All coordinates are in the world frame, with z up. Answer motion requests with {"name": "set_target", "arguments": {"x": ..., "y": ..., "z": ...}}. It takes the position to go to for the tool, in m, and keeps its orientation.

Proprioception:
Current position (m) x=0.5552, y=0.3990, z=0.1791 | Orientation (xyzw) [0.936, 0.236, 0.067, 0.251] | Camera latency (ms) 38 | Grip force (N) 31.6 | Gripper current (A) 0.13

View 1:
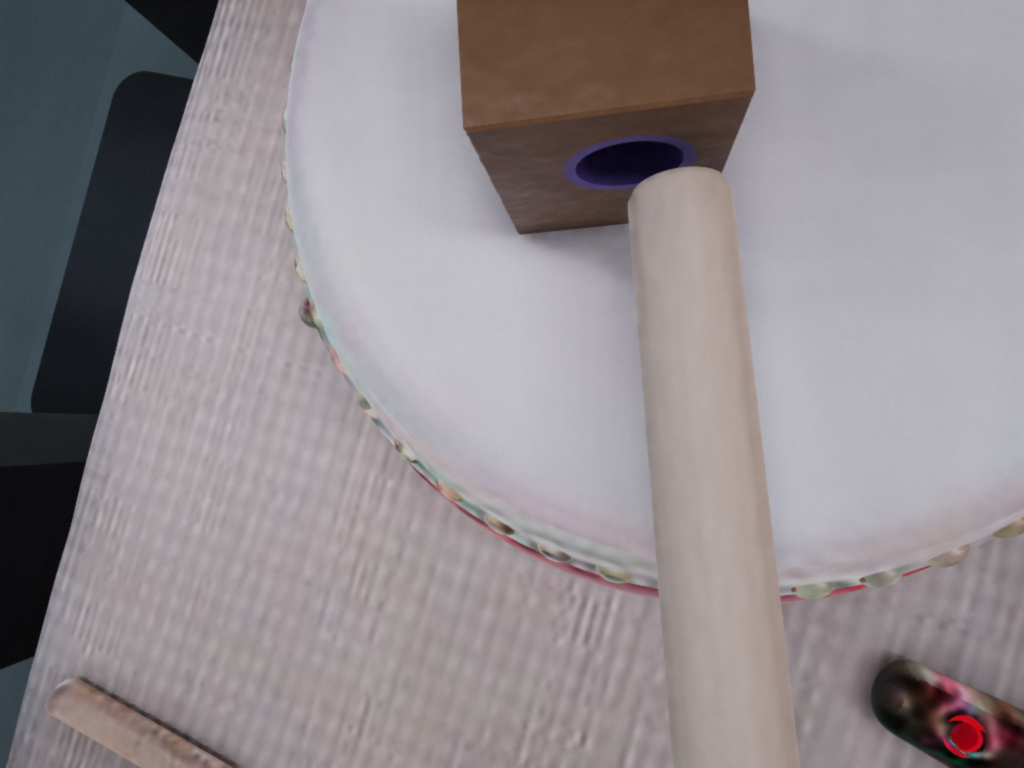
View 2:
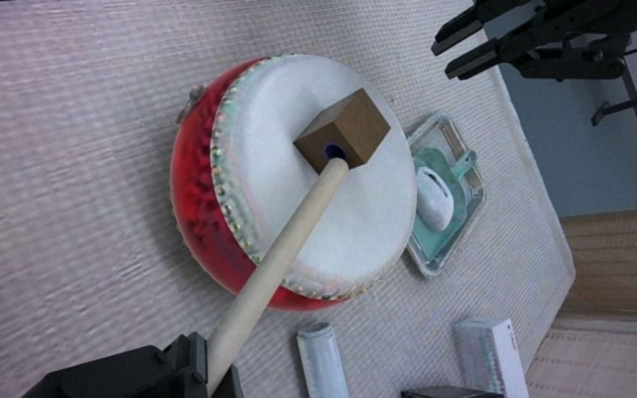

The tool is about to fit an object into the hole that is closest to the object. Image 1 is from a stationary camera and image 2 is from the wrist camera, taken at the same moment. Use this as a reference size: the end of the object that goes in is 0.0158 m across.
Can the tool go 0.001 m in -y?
{"name": "set_target", "arguments": {"x": 0.5552, "y": 0.3980, "z": 0.1791}}
